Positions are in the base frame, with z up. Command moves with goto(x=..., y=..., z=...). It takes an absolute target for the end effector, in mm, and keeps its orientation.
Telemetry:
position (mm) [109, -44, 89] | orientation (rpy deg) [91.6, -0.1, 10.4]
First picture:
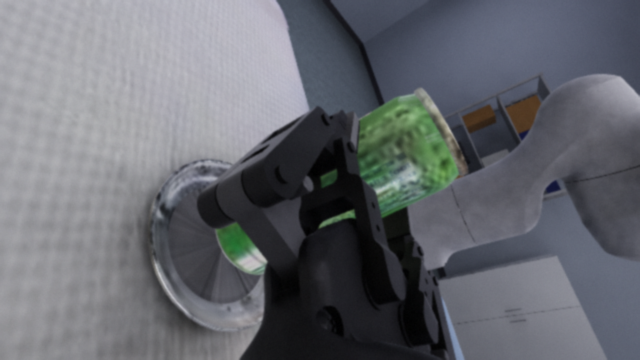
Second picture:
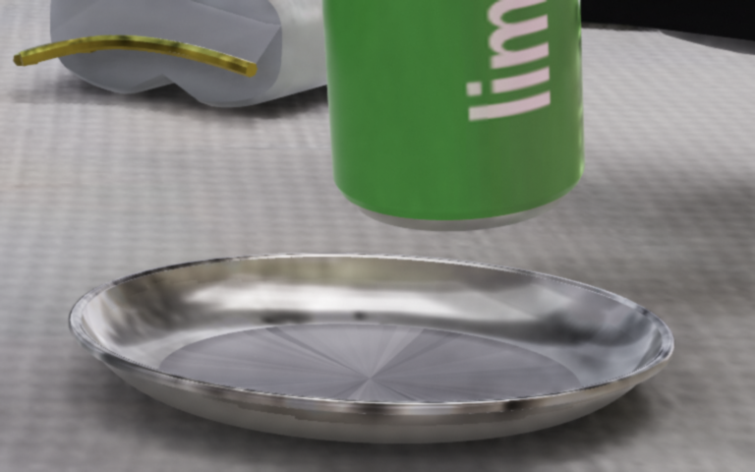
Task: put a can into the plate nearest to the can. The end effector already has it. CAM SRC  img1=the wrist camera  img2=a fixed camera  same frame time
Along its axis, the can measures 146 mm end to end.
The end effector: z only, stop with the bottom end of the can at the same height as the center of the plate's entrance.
goto(x=109, y=-44, z=61)
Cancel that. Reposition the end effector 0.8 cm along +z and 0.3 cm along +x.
goto(x=112, y=-44, z=97)
